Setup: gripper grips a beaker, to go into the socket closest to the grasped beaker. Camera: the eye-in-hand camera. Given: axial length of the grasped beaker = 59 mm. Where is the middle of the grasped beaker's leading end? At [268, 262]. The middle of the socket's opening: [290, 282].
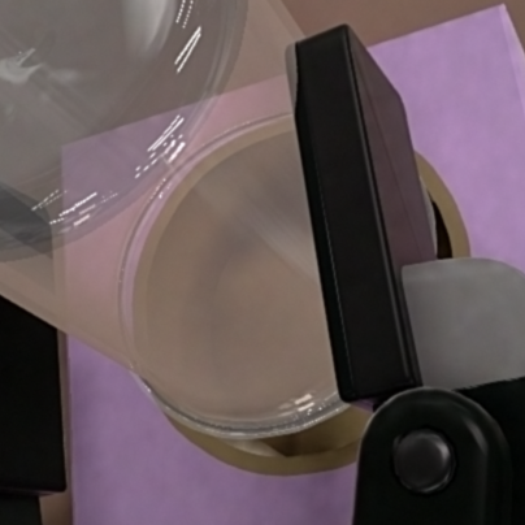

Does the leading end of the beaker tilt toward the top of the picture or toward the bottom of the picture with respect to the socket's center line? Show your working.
Leading end at [268, 262]
50 mm back along its center line: [70, 73]
If it were straight, that would be at [67, 134]
The difference has a component of 64.9 px toward the top of the picture
At about 8.99 px/mm, that's 64.9 / 8.99 = 7.2 mm
Its rear end leans asin(7.2 / 50) = 8° that way, so its leading end points toward the bottom of the picture
So: down
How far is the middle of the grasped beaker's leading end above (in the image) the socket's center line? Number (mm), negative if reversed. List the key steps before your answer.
Leading end at [268, 262], socket at [290, 282]
Gap along the axis ≈ 10.9 mm
Pushed straight in, it lands at [297, 280]
Its miss has a component of 1.1 px toward the top of the picture
Scale that way ≈ 6.39 px/mm
Offset = 1.1 / 6.39 = 0.2 mm
So: 0.2
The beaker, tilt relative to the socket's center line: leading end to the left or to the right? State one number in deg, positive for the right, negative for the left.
1
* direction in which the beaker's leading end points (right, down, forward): [0.44, 0.44, 0.78]
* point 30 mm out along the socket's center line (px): [200, 226]
